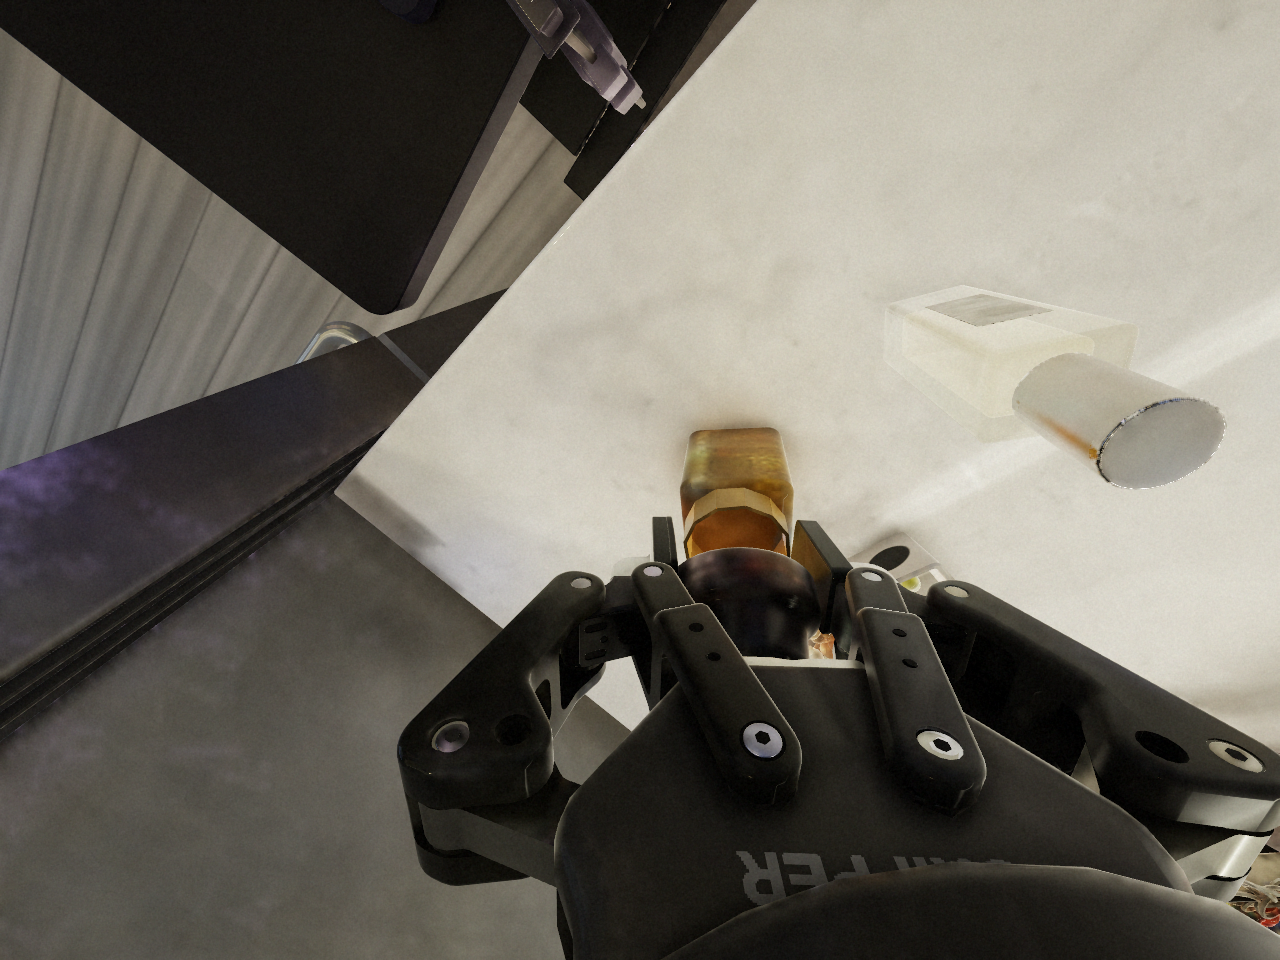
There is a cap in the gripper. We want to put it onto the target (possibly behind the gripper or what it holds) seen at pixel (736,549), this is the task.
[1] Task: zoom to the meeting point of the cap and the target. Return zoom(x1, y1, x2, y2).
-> zoom(630, 430, 880, 680)
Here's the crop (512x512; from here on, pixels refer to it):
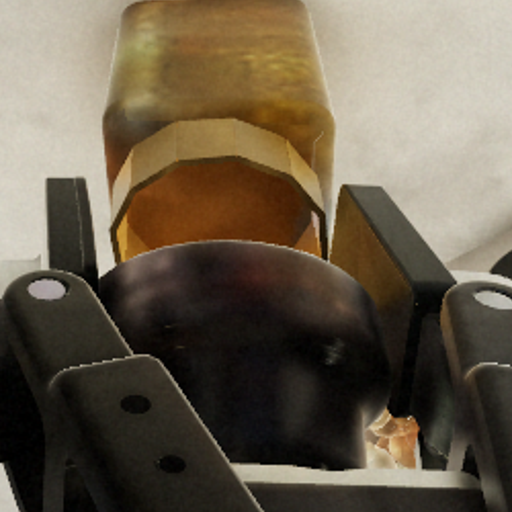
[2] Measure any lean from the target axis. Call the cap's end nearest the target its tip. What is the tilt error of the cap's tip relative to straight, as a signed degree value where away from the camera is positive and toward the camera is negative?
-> -15°
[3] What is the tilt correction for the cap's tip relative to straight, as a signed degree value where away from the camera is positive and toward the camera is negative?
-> +15°
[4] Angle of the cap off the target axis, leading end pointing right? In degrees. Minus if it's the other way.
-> -1
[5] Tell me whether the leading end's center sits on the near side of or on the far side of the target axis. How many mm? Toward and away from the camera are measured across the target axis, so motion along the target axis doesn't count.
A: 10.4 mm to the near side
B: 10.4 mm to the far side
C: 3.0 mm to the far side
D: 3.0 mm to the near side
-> D
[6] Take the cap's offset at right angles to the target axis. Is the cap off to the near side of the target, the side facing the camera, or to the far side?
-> near
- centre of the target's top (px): [218, 245]
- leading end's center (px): [222, 316]
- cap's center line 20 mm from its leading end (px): [231, 436]
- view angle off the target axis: 38°
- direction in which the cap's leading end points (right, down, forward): [0.09, -0.70, 0.71]
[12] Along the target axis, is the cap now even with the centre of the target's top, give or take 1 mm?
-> no
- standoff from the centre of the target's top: 22.0 mm
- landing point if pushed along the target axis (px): [217, 232]
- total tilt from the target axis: 15°
